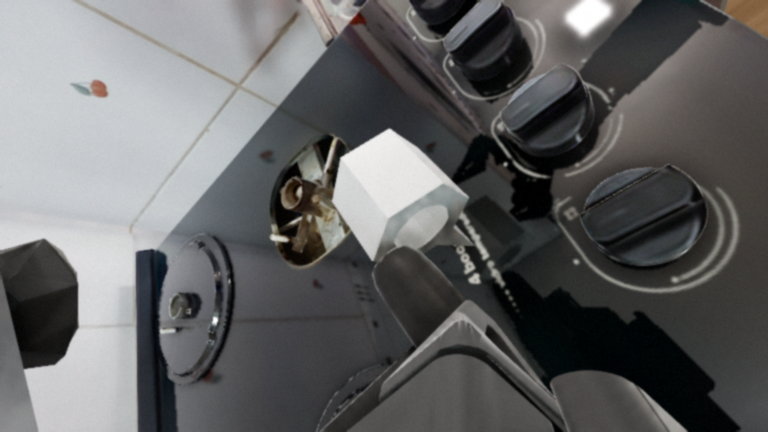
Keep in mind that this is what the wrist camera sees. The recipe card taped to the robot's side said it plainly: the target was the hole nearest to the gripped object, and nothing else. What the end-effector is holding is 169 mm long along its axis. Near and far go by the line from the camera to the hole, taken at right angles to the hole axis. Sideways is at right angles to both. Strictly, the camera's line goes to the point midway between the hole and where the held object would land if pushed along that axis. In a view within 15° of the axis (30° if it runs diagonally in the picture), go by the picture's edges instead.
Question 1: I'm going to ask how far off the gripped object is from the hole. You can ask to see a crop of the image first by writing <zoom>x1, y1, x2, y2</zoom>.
<zoom>300, 110, 530, 340</zoom>
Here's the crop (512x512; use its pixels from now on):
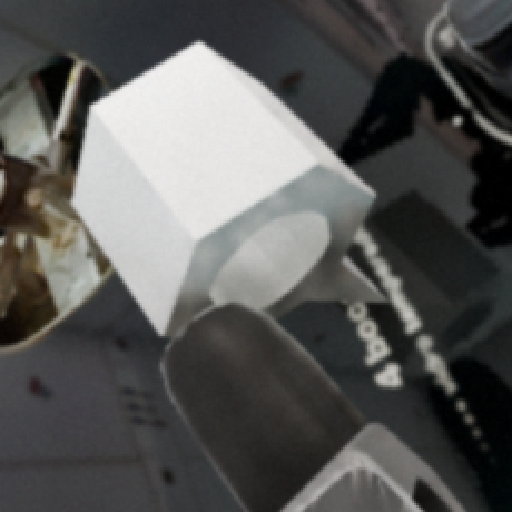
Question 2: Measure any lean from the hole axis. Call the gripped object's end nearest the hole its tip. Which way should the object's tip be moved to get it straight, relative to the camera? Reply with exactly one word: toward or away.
away
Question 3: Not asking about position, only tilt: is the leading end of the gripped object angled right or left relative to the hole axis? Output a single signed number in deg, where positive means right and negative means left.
-2
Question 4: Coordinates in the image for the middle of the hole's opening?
(272, 265)
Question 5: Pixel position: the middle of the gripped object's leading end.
(197, 326)
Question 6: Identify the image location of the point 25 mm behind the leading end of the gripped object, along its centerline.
(278, 431)
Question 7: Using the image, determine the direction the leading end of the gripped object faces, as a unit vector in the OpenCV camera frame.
[-0.59, -0.71, 0.38]
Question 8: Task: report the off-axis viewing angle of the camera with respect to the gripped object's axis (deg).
73 degrees
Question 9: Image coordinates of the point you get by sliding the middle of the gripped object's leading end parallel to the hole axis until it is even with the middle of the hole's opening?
(187, 312)
